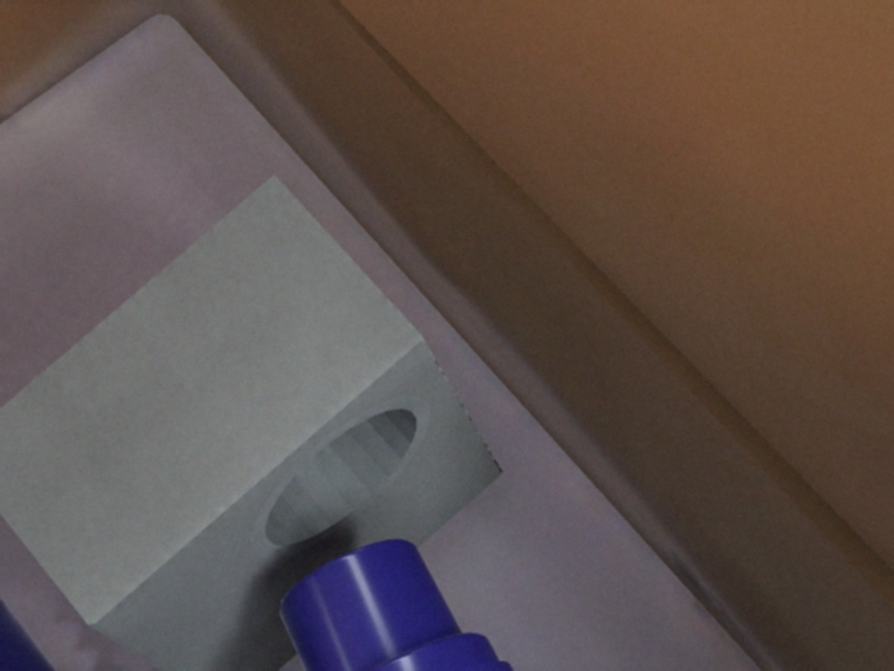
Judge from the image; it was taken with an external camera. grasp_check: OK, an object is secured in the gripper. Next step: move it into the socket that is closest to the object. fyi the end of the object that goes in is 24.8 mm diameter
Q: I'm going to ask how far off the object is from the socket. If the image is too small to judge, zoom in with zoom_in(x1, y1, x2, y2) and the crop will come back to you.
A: zoom_in(120, 251, 540, 671)
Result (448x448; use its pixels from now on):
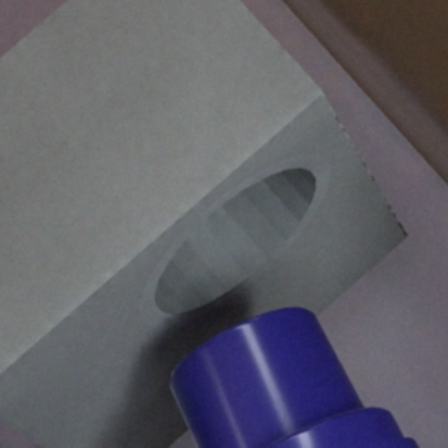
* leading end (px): (239, 344)
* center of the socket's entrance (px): (236, 241)
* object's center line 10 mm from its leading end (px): (268, 403)
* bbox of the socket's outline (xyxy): [154, 167, 315, 314]
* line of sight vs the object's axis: 76 degrees
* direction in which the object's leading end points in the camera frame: [-0.44, -0.84, 0.32]
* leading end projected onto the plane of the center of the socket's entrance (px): (196, 293)

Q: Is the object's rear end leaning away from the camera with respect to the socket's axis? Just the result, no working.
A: yes

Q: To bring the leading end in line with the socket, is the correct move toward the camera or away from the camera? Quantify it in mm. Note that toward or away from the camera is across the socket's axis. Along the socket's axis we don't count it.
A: toward, 5.6 mm

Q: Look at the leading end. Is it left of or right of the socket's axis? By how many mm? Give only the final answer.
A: left, 9.7 mm

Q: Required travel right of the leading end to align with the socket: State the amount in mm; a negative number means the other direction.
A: 9.7

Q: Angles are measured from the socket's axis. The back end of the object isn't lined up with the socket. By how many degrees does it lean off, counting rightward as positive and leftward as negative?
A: -14°

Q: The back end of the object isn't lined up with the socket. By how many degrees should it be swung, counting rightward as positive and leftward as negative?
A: +14°
